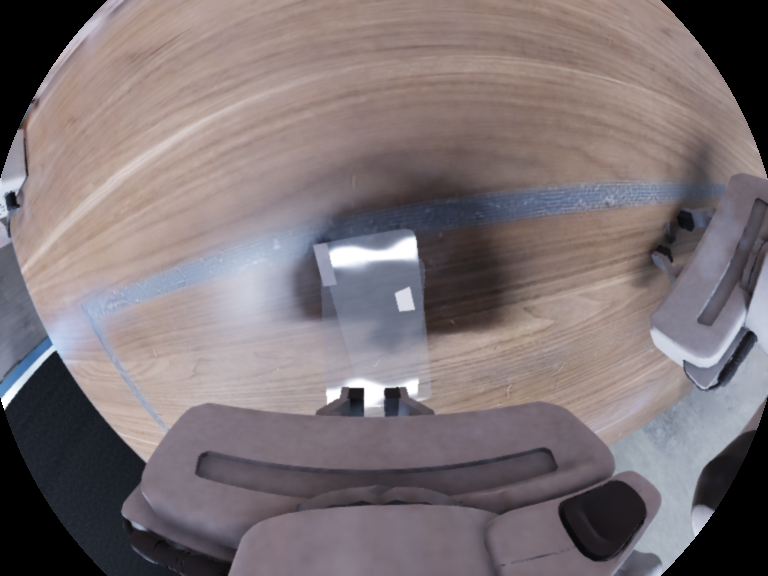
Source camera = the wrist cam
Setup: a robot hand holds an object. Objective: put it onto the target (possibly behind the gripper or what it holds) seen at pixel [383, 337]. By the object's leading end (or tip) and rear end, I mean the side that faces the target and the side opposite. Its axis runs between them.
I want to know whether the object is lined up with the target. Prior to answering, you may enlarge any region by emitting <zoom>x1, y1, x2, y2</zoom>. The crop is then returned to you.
<zoom>140, 170, 540, 570</zoom>
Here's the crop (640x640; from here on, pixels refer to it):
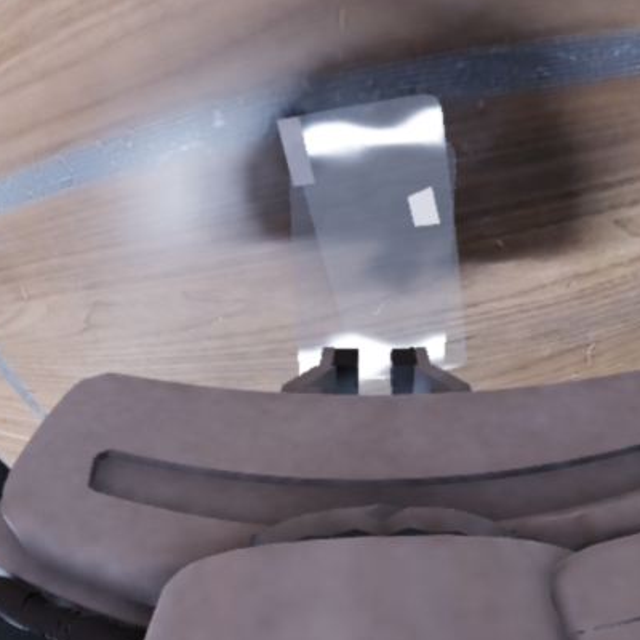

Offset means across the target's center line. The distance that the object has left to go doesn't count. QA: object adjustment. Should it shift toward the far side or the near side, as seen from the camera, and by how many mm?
Near side, 7 mm

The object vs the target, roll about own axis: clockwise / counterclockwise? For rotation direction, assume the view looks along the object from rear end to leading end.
Clockwise

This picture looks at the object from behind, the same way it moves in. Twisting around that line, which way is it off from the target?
Clockwise.

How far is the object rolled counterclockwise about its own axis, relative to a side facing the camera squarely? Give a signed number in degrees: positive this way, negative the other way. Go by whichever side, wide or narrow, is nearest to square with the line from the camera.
-1

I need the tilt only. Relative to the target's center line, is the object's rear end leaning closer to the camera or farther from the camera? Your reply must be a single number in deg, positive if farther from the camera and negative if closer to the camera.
-15

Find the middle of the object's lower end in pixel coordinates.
(371, 331)

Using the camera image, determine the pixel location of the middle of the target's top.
(388, 268)

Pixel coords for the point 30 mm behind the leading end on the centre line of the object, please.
(371, 372)

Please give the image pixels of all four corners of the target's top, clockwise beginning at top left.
(275, 119), (440, 90), (468, 366), (354, 382)

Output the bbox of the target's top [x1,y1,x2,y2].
[275, 90, 468, 382]

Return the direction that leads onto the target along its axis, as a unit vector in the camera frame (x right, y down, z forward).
[-0.03, -0.43, 0.90]

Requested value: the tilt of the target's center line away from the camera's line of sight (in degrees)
36°

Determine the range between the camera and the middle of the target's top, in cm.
20.1 cm

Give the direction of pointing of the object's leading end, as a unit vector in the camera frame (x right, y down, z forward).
[-0.04, -0.18, 0.98]

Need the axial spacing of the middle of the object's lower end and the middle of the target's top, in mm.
34 mm

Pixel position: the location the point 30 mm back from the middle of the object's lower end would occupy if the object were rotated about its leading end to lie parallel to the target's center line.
(371, 388)

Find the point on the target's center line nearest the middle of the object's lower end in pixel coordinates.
(391, 317)

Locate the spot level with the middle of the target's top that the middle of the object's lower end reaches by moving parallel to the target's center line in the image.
(371, 280)
